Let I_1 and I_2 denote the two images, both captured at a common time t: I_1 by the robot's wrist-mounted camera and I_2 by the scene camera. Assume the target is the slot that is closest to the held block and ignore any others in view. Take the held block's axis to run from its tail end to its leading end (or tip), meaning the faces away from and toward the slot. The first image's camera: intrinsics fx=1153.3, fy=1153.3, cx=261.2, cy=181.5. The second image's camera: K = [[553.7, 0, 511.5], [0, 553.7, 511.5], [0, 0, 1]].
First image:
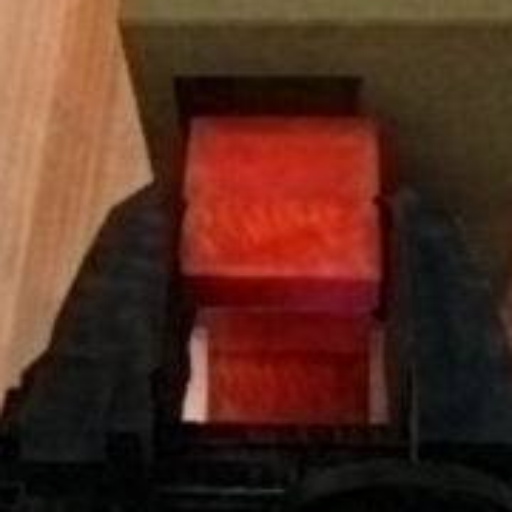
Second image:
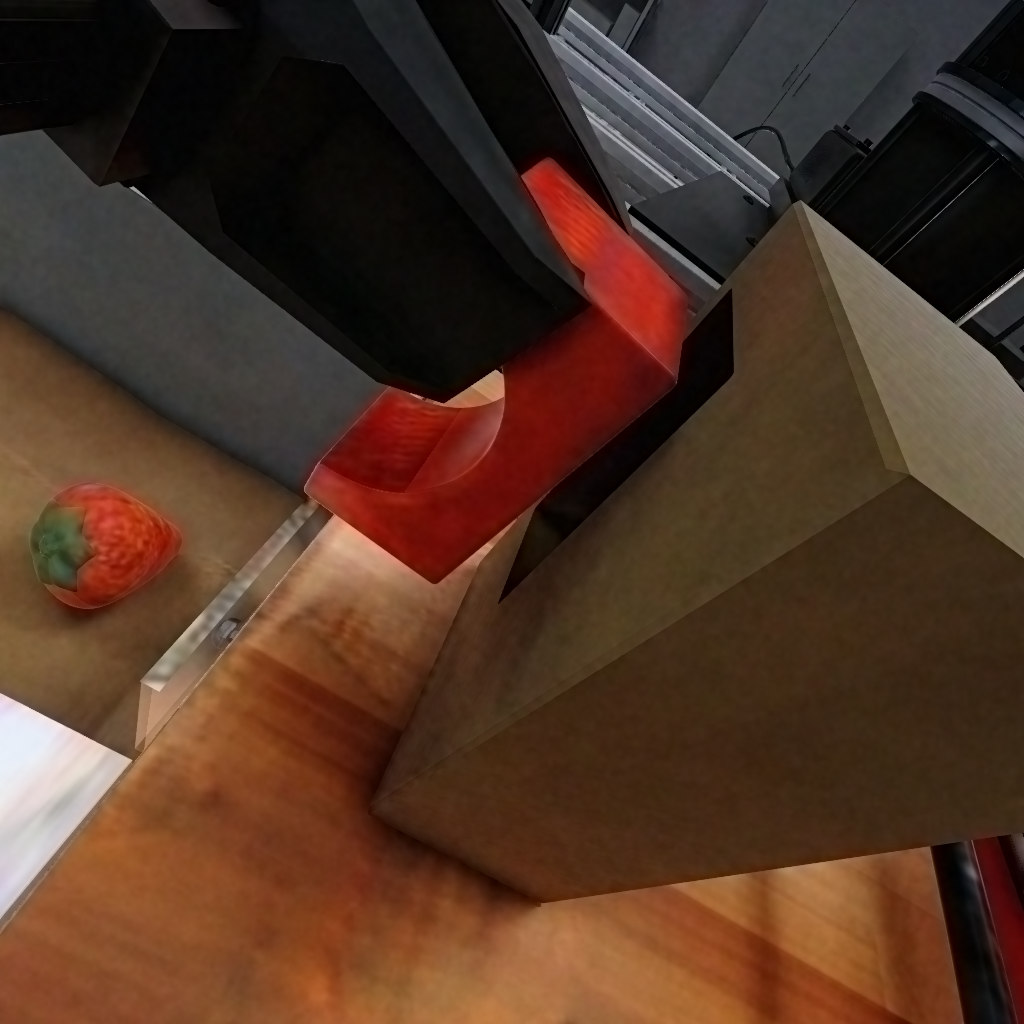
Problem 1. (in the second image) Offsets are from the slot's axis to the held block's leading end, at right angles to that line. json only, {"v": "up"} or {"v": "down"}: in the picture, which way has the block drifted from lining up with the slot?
{"v": "down"}
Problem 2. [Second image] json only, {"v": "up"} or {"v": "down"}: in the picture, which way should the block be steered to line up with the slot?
{"v": "up"}
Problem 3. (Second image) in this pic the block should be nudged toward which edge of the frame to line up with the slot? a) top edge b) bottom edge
a
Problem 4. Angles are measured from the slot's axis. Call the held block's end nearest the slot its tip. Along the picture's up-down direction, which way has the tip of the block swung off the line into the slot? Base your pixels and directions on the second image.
Downward
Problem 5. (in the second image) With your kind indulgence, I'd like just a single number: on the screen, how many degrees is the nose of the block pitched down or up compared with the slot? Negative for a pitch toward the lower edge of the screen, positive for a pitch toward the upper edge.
-6°
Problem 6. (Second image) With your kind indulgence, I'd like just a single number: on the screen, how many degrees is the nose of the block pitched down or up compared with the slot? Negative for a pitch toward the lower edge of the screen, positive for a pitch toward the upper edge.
-6°
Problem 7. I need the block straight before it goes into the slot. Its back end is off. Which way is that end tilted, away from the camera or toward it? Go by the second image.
Toward the camera.
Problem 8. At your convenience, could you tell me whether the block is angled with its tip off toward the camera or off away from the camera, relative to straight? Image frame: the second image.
Away
